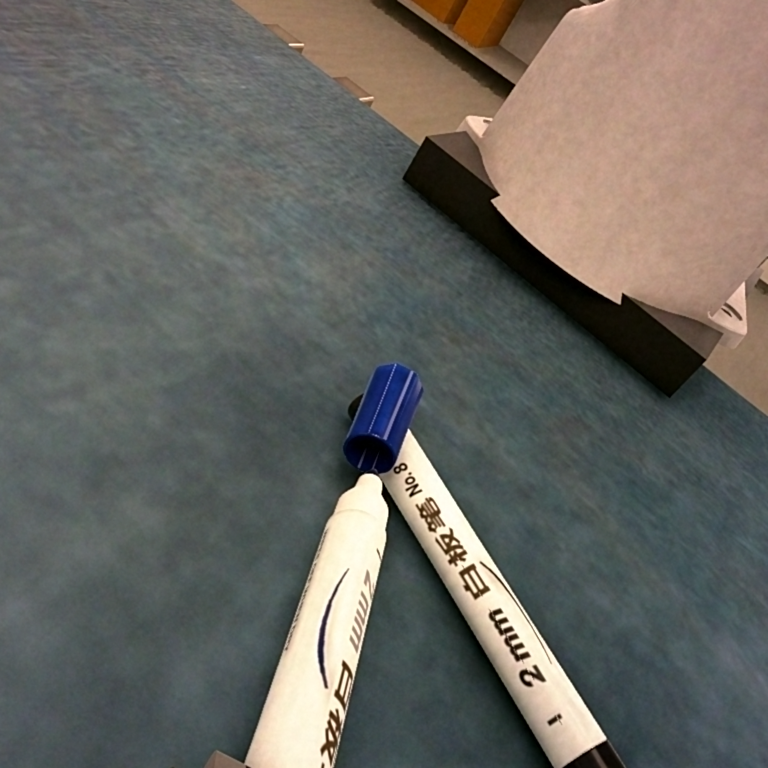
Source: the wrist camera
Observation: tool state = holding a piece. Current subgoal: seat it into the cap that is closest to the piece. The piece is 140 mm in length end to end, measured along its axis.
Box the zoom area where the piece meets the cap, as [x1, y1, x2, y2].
[260, 390, 450, 580]
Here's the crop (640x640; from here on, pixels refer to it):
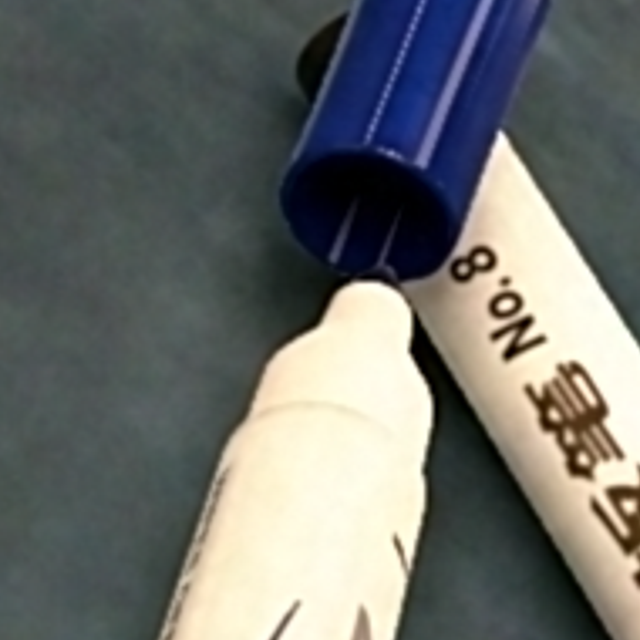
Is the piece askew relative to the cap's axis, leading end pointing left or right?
Left
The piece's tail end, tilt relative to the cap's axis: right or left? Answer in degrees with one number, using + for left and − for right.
-3
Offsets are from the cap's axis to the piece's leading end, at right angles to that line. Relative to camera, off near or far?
Far
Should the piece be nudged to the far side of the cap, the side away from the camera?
No
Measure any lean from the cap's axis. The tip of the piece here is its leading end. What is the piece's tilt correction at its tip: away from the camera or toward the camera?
The tip needs 11° toward the camera.
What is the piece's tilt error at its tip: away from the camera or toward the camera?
The tip is off by 11° away from the camera.
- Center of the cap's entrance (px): (368, 217)
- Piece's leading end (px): (382, 272)
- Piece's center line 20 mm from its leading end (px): (338, 428)
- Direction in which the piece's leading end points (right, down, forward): [0.15, -0.47, 0.87]
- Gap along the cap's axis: 2.5 mm
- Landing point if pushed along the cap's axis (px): (391, 251)
